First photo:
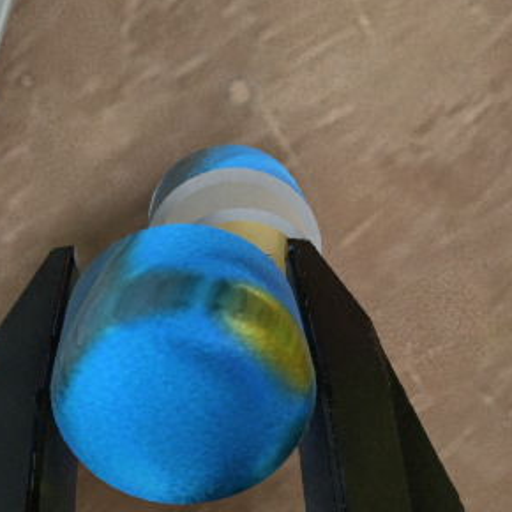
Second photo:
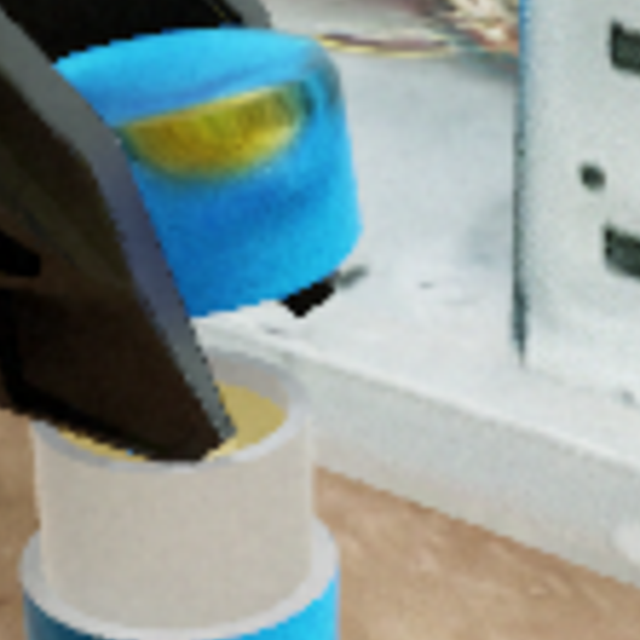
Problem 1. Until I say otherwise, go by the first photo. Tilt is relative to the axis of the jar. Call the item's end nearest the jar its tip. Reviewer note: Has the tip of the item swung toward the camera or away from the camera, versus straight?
The tip has swung 7.2° toward the camera.
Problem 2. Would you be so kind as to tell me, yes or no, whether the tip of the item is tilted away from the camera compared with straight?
No
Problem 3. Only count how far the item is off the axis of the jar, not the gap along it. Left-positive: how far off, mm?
9.2 mm
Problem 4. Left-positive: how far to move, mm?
-9.2 mm
